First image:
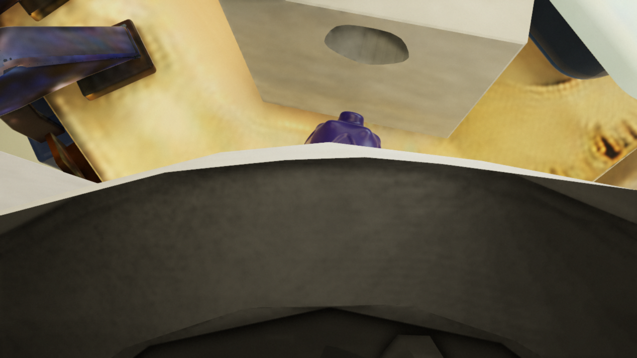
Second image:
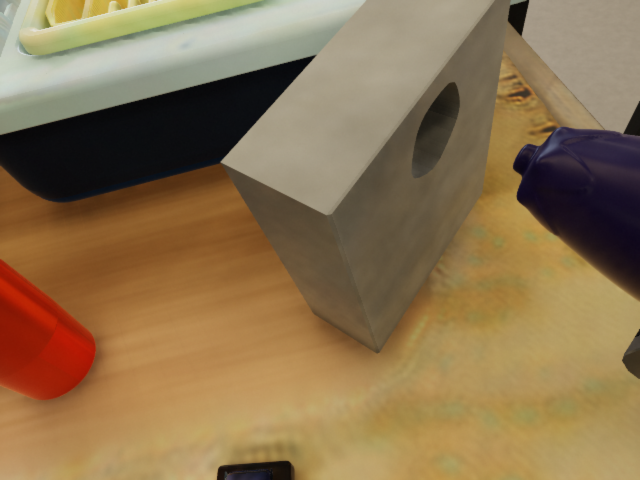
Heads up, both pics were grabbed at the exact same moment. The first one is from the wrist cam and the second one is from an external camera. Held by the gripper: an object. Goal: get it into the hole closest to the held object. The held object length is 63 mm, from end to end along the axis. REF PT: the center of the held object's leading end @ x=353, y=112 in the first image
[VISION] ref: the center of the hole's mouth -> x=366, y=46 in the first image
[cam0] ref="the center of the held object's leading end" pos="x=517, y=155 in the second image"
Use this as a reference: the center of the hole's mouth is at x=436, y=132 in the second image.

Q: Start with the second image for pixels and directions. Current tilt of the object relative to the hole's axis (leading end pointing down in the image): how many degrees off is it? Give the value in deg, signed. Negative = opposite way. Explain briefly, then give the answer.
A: Leading end at x=517, y=155
20 mm back along its center line: x=601, y=192
If it were straight, that would be at x=605, y=185
The difference has a component of 8.0 px down in the image
At about 4.71 px/mm, that's 8.0 / 4.71 = 1.7 mm
Its rear end leans asin(1.7 / 20) = 5° that way, so its leading end points up in the image
So: -5

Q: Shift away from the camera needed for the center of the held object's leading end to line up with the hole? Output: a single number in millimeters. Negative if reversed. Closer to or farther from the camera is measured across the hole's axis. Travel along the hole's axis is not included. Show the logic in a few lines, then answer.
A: The second image: leading end at x=517, y=155, hole at x=436, y=132
The first image: leading end at x=353, y=112, hole at x=366, y=46
Let g be the gap along the axis, d the offset away from the second image's camera, and s the offset downward in the second image
s ≈ -1.4 mm
In the second image it looks 19.9 mm out along the axis: 0.95 g + 0.32 d = 19.9
In the first image it looks 0.2 mm across the axis (right is positive): 0.65 d - 0.76 s = 0.2
Solving: g = 21.4 mm, d = -1.3 mm
So: +1.3

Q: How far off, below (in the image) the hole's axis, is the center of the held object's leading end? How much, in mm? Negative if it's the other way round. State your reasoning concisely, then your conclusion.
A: Leading end at x=517, y=155, hole at x=436, y=132
Gap along the axis ≈ 21.5 mm
Pushed straight in, it lands at x=436, y=127
Its miss has a component of 5.6 px up in the image
Scale that way ≈ 3.97 px/mm
Offset = 5.6 / 3.97 = 1.4 mm
So: -1.4

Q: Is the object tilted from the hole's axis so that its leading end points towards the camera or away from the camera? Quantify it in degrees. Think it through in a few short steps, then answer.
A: If it were straight, the object would be seen about 80° from end-on
It's seen about 85° from end-on
Its rear end leans 85 - 80 = 5° away from the camera, so its leading end points towards the camera
So: Towards, 5 degrees
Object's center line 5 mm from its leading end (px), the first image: x=349, y=129
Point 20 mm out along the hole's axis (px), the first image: x=353, y=109
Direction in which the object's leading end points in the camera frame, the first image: [0.23, -0.97, 0.05]
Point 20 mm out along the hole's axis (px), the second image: x=509, y=158
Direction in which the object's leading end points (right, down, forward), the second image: [-0.80, -0.49, 0.35]
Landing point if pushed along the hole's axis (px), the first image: x=367, y=43
